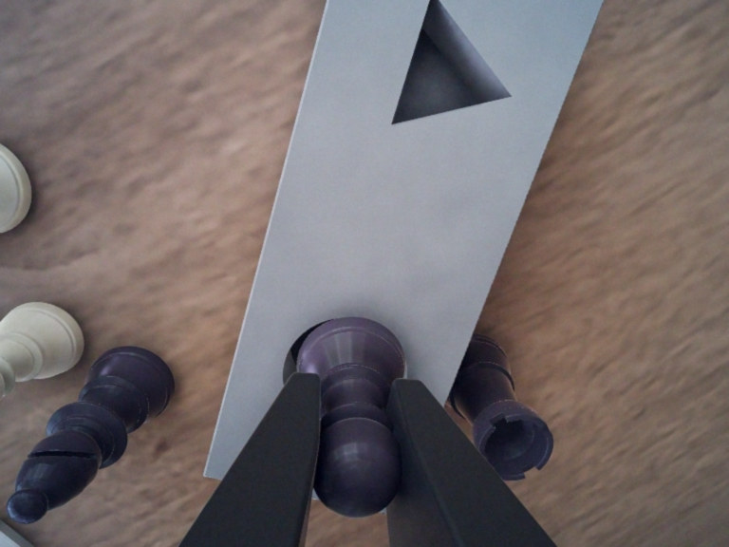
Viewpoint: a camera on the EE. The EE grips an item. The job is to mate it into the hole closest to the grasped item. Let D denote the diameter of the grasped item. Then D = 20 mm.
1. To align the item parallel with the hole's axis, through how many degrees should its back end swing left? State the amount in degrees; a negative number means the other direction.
-1
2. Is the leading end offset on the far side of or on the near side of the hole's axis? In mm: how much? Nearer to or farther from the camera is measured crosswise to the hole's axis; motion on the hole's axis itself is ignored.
Near side, 4 mm
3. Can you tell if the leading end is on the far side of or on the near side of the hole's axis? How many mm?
Near side, 4 mm
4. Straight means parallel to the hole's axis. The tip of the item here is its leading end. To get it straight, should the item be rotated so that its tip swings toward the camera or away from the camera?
Away from the camera
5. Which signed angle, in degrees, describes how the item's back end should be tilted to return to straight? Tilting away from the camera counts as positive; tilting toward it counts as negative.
-4°
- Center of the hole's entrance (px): (345, 376)
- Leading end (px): (351, 365)
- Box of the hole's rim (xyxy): [282, 317, 407, 430]
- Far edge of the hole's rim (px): (349, 430)
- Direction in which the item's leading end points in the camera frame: [-0.05, -0.32, 0.94]
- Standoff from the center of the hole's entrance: 3 mm
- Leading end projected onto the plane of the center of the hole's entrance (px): (350, 358)
